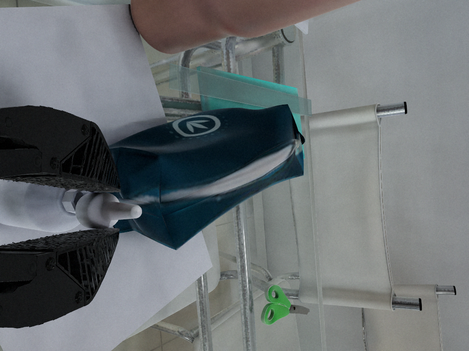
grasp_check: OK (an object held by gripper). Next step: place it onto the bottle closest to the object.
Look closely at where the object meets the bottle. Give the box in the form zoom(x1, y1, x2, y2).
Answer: zoom(40, 130, 160, 250)
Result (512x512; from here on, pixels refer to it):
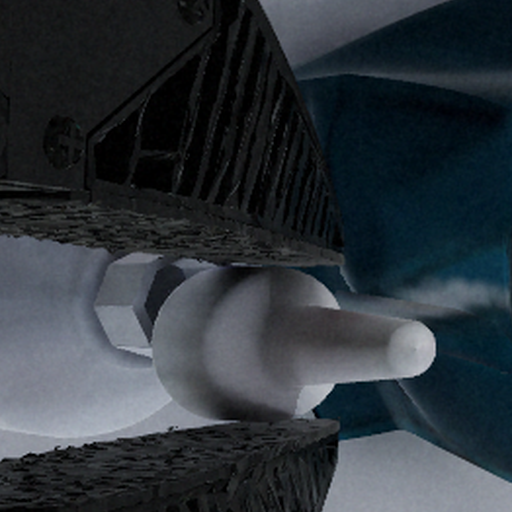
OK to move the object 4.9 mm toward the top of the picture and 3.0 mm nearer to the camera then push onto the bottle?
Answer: Yes. It's already straight, so go ahead.
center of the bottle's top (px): (190, 302)
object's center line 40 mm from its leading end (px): (404, 348)
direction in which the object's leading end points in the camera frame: [-0.75, 0.05, 0.66]
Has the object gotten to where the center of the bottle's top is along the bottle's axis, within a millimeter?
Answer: no
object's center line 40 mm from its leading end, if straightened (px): (399, 351)
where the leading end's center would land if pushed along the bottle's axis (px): (210, 341)
